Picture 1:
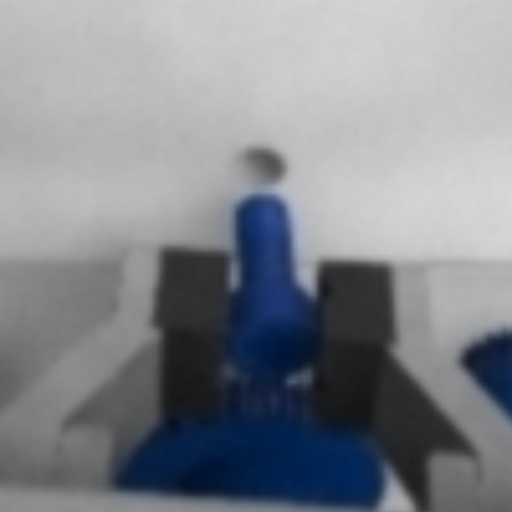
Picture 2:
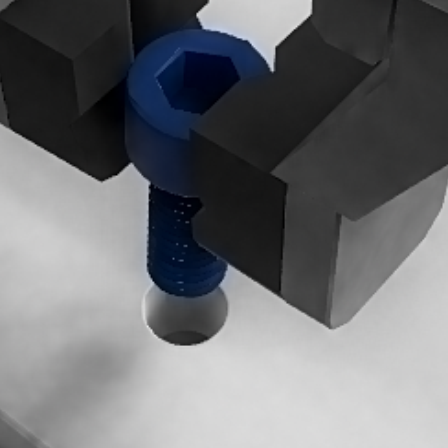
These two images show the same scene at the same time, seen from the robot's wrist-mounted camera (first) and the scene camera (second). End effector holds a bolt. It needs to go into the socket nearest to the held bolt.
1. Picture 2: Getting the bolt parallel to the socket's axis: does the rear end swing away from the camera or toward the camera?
Toward
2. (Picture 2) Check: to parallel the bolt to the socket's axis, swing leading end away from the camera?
Yes
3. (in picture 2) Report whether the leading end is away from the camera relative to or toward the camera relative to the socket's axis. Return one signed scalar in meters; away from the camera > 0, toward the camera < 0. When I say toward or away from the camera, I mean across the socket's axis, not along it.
-0.0004
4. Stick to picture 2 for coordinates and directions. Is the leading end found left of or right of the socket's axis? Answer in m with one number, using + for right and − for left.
+0.0002
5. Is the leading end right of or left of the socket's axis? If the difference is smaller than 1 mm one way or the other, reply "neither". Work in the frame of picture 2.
neither
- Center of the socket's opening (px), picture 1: (256, 170)
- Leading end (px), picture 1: (262, 213)
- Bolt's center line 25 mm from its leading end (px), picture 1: (271, 335)
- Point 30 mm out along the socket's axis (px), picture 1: (267, 319)
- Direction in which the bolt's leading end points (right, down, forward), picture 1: [-0.02, -0.64, 0.77]
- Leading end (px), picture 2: (187, 267)
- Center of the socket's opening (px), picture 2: (185, 307)
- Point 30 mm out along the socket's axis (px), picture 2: (184, 147)
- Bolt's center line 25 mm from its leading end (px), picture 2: (199, 105)
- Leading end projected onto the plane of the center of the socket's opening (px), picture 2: (187, 310)
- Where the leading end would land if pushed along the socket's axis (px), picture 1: (259, 171)
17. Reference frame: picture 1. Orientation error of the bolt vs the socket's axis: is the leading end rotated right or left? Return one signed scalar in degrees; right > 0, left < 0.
0
